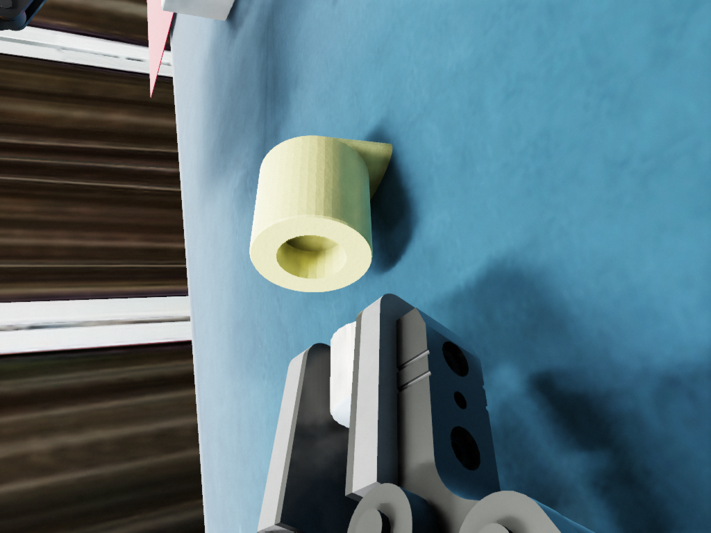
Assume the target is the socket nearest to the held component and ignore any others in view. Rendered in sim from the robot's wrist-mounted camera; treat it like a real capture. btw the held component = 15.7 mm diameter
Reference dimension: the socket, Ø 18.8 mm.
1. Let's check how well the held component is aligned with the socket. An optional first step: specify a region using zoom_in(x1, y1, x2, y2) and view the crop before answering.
zoom_in(250, 110, 570, 430)
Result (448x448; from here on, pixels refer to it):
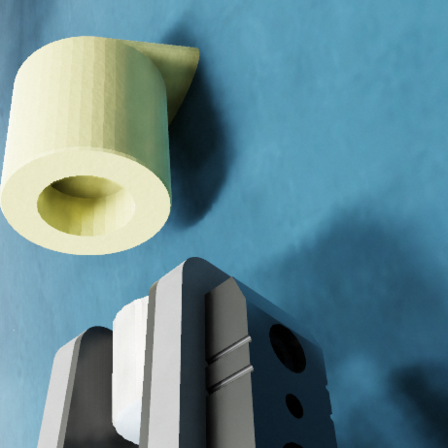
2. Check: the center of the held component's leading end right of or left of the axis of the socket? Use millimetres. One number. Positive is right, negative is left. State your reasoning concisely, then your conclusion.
Leading end at (165, 324), socket at (86, 207)
Gap along the axis ≈ 33.3 mm
Pushed straight in, it lands at (158, 159)
Its miss has a component of 72.5 px right
Scale that way ≈ 5.41 px/mm
Offset = 72.5 / 5.41 = 13.4 mm
Answer: 13.4
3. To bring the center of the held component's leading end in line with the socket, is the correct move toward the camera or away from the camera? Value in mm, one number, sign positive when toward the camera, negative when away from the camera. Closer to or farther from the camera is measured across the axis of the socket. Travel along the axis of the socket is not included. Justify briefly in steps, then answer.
Leading end at (165, 324), socket at (86, 207)
Gap along the axis ≈ 33.3 mm
Pushed straight in, it lands at (158, 159)
Its miss has a component of 48.5 px toward the camera
Scale that way ≈ 3.48 px/mm
Offset = 48.5 / 3.48 = 13.9 mm
Answer: -13.9
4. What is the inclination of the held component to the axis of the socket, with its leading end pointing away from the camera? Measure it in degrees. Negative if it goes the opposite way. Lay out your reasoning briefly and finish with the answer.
Leading end at (165, 324)
10 mm back along its center line: (168, 382)
If it were straight, that would be at (167, 386)
The difference has a component of 3.0 px toward the camera
At about 3.04 px/mm, that's 3.0 / 3.04 = 1.0 mm
Its rear end leans asin(1.0 / 10) = 6° that way, so its leading end points away from the camera
Answer: 6
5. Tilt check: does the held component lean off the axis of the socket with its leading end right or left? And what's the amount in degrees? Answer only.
0°
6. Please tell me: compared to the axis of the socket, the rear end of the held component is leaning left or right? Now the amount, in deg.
0°
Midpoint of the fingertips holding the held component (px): (171, 369)
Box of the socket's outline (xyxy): [36, 175, 135, 236]
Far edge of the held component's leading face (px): (163, 353)
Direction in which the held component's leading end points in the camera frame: [-0.03, -0.73, 0.68]
